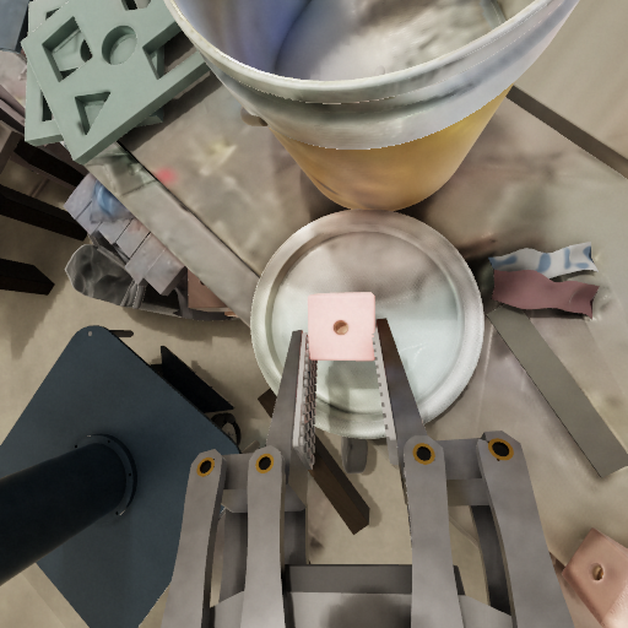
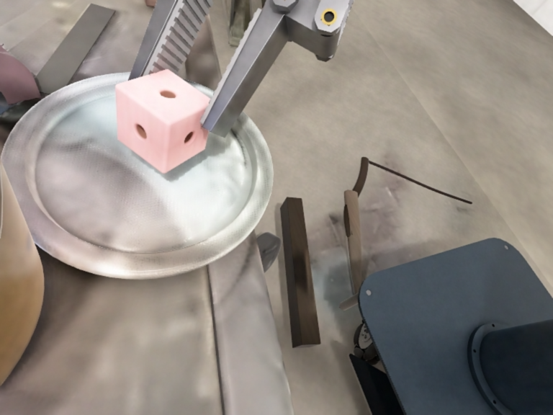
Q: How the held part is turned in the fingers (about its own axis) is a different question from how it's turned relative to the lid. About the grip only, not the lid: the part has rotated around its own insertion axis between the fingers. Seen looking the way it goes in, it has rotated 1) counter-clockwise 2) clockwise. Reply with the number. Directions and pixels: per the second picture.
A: 2
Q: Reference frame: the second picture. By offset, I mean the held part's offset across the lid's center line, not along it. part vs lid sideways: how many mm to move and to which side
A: 4.8 mm, left
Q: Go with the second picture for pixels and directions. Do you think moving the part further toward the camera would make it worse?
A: Yes
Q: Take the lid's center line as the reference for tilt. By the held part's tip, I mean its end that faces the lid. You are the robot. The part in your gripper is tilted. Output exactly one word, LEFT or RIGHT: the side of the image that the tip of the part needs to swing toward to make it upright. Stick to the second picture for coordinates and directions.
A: RIGHT
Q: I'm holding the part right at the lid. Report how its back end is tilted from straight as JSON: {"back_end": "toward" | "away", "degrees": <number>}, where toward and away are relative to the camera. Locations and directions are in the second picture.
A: {"back_end": "away", "degrees": 8}
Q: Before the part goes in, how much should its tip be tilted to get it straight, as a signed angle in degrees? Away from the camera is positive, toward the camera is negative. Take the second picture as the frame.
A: +8°
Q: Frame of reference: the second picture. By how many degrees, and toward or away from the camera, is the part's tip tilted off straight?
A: 8 degrees, toward the camera.
